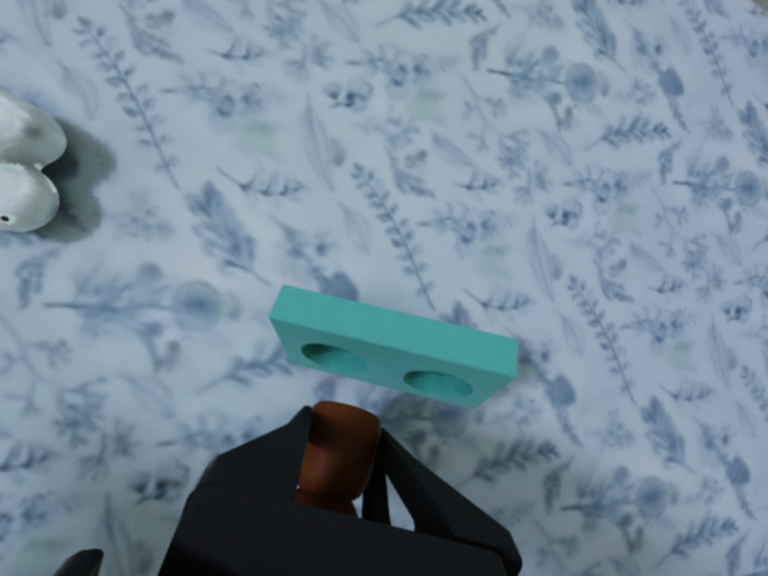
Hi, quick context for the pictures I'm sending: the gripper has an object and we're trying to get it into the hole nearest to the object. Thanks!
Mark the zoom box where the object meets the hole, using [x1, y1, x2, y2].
[230, 280, 490, 540]
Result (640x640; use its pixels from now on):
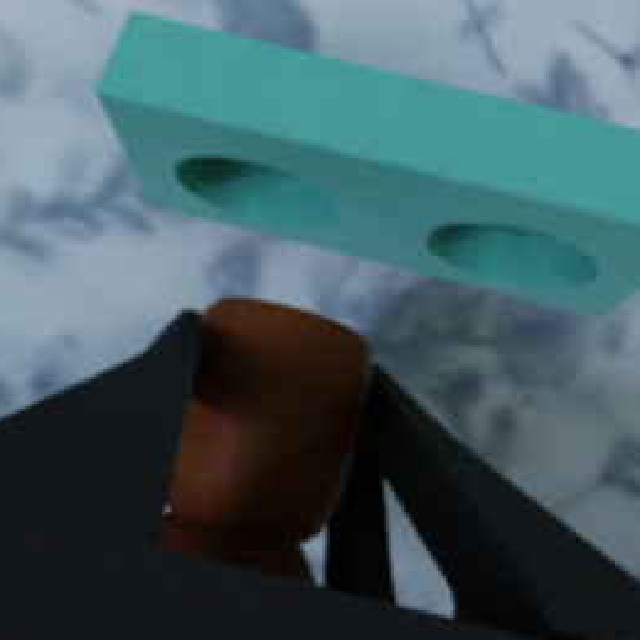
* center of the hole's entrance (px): [256, 195]
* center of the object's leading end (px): [291, 324]
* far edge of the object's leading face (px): [283, 339]
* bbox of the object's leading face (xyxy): [210, 294, 373, 350]
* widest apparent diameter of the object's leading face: 169 px
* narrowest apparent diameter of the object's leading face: 35 px
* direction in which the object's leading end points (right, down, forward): [0.22, -0.82, 0.53]
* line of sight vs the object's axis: 78.9°
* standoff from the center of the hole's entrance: 21.2 mm
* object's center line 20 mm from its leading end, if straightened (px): [257, 446]
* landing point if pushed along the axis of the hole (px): [322, 213]
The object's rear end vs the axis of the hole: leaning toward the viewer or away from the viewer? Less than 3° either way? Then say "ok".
ok
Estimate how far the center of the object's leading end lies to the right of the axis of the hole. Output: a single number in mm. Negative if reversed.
13.0
